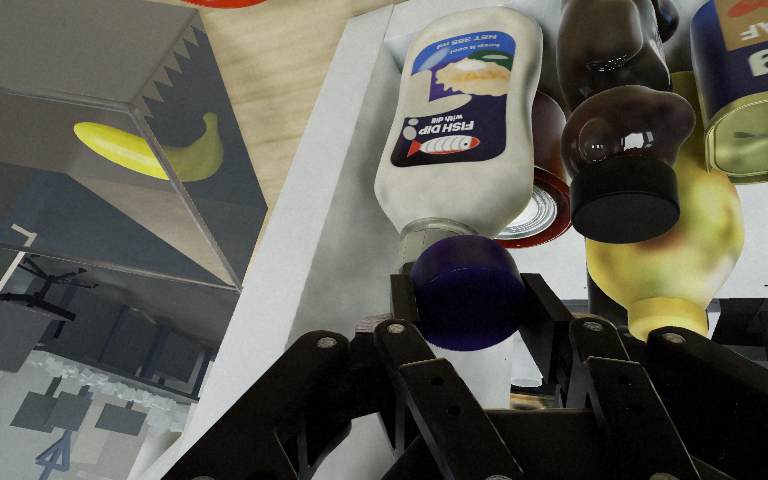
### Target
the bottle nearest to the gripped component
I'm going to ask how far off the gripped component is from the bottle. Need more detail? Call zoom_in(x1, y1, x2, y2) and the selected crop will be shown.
zoom_in(310, 80, 610, 380)
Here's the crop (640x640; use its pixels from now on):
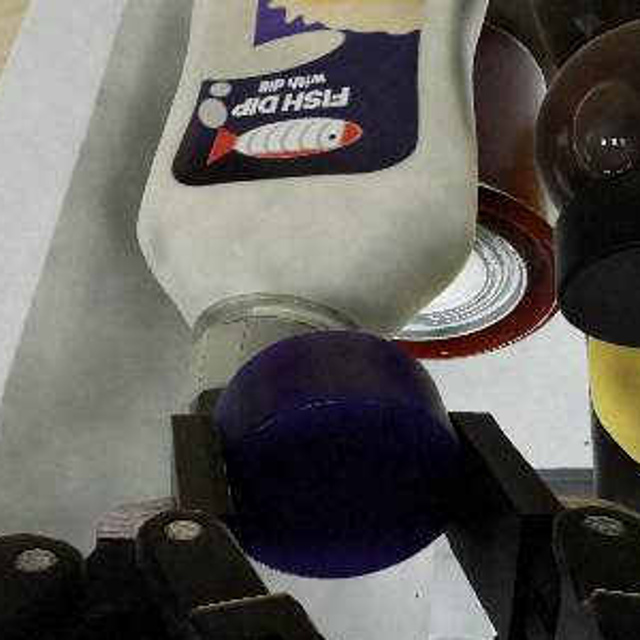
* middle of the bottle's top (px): [267, 424]
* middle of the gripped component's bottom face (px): [323, 425]
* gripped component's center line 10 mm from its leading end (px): [332, 464]
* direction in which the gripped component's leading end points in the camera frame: [-0.02, -0.58, 0.81]
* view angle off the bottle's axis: 64.3°
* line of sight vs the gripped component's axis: 41.8°
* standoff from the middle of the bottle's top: 11.5 mm
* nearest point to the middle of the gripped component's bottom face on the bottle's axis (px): [259, 475]
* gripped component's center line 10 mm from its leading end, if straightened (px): [317, 478]
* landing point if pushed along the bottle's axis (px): [330, 368]
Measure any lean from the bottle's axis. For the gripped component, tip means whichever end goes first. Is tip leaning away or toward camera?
away
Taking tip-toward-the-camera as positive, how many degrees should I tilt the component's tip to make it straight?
24.3 degrees
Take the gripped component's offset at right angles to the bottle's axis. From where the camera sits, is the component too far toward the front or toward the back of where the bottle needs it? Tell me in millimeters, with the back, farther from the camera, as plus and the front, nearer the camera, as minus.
-26.7 mm
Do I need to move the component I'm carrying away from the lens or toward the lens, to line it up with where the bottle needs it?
I need to move it away from the lens.
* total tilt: 27.1°
